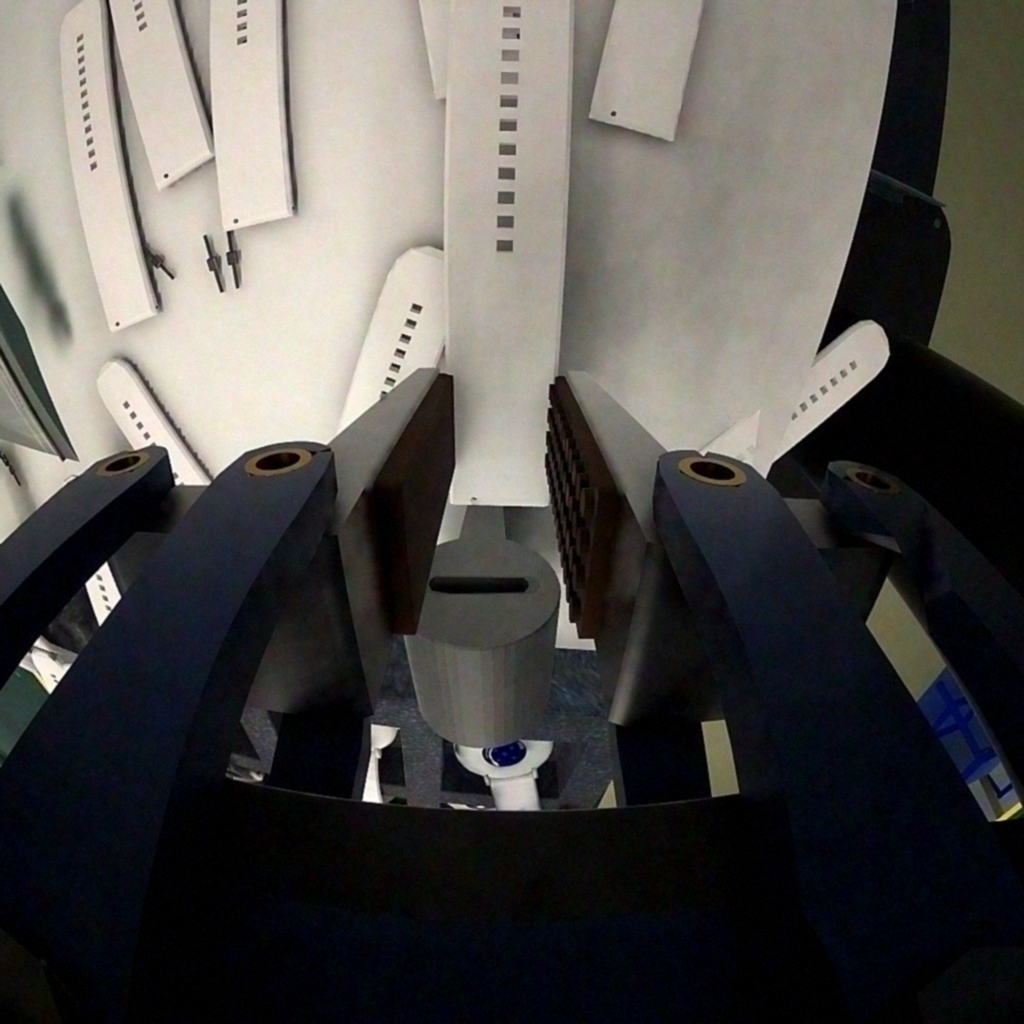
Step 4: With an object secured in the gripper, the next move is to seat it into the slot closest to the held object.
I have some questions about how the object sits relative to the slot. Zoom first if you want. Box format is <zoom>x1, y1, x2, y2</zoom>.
<zoom>330, 10, 930, 610</zoom>
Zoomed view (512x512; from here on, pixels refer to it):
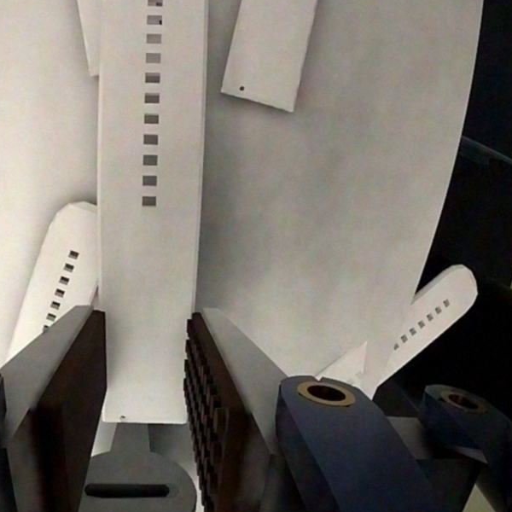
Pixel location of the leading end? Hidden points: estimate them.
(144, 421)
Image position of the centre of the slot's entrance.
(126, 491)
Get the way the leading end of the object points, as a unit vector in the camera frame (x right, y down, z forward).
[-0.03, 0.82, 0.57]
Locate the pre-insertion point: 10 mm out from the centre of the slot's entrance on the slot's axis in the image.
(125, 461)
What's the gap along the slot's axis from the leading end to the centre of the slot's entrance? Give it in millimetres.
15.8 mm
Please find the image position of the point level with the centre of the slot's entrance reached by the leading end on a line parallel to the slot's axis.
(144, 467)
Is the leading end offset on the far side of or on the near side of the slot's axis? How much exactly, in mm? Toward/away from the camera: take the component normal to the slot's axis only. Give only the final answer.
9.6 mm to the far side
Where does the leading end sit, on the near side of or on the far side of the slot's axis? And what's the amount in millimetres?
9.6 mm to the far side
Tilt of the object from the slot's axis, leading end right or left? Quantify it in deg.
1° left
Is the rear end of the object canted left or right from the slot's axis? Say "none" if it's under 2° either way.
none
